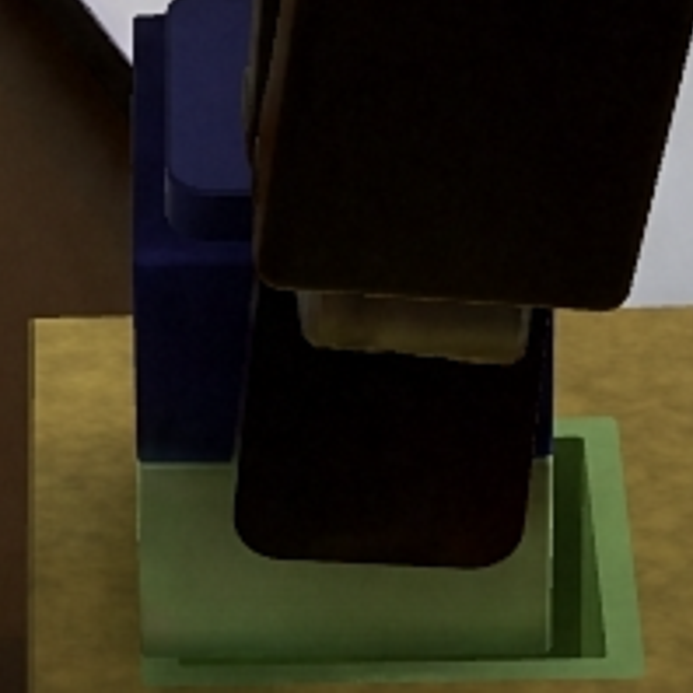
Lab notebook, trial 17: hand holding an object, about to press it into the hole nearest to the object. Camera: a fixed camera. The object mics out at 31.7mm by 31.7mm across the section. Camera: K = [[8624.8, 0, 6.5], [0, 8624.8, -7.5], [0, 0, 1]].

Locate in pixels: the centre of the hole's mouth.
(384, 548)
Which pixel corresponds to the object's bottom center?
(341, 526)
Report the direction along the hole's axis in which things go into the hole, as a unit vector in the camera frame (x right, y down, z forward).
[0.02, 0.88, 0.47]
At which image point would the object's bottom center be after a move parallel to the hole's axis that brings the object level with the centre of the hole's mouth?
(342, 550)
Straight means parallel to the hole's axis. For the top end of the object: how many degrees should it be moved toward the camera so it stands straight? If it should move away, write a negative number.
-8.1°
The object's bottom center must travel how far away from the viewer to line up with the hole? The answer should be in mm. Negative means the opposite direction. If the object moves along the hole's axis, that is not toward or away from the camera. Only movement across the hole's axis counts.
0
